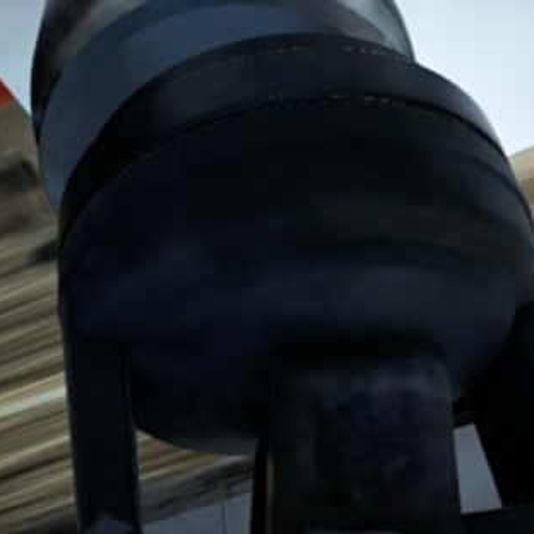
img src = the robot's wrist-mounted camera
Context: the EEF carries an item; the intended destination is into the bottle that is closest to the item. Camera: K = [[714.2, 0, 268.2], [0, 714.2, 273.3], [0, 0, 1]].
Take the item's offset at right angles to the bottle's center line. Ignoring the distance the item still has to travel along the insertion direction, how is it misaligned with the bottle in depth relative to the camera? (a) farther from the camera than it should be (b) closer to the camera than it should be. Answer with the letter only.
b
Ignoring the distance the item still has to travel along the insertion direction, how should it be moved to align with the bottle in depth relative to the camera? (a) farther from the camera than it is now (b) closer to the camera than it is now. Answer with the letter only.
a
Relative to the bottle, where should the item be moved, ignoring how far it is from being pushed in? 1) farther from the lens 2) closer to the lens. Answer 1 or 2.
1
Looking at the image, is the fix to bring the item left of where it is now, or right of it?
The fix is to bring it left.
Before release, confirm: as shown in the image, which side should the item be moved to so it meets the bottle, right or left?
Left
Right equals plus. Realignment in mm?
-6.9 mm
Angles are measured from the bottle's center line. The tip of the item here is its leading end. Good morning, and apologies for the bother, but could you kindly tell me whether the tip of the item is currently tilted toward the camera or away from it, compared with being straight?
Toward
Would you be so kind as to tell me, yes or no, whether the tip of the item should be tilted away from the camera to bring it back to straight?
Yes
